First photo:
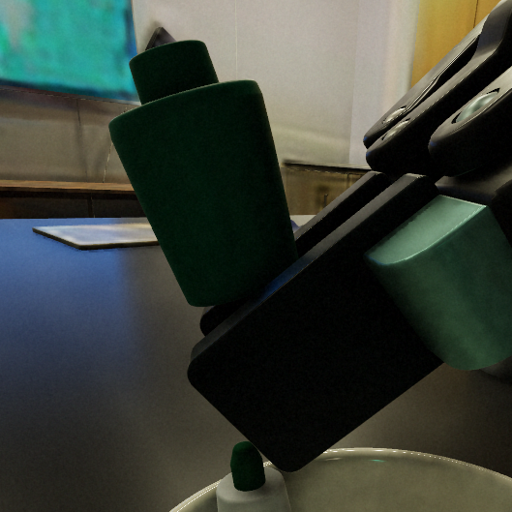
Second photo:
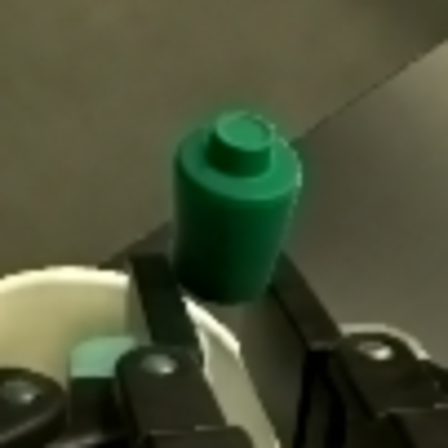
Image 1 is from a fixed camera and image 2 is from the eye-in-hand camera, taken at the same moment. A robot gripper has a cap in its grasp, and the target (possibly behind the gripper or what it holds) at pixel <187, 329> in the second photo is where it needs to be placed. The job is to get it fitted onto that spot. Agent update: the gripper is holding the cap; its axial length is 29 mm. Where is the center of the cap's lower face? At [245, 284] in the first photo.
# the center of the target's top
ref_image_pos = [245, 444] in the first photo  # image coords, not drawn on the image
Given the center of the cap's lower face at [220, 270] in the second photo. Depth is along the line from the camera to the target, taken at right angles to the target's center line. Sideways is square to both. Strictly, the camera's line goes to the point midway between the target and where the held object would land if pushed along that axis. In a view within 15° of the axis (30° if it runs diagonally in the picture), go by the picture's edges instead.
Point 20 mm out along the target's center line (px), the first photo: [244, 323]
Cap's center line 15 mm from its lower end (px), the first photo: [205, 174]
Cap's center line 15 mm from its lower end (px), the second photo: [231, 199]
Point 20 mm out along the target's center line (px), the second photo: [204, 282]
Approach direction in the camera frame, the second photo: [-0.02, 0.58, 0.81]
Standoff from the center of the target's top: 2.52 cm
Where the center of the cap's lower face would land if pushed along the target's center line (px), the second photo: [197, 330]
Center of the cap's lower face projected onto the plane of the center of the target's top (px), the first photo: [246, 439]
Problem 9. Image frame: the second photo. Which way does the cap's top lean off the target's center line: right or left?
Left
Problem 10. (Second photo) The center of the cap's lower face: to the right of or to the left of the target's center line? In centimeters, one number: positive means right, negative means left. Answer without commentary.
0.17
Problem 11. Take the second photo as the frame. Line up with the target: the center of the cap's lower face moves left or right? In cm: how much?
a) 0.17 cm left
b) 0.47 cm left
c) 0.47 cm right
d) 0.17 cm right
a
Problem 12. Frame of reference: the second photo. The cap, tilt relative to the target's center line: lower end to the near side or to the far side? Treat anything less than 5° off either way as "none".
Near side
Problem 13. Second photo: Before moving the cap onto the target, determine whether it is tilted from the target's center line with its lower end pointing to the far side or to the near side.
Near side
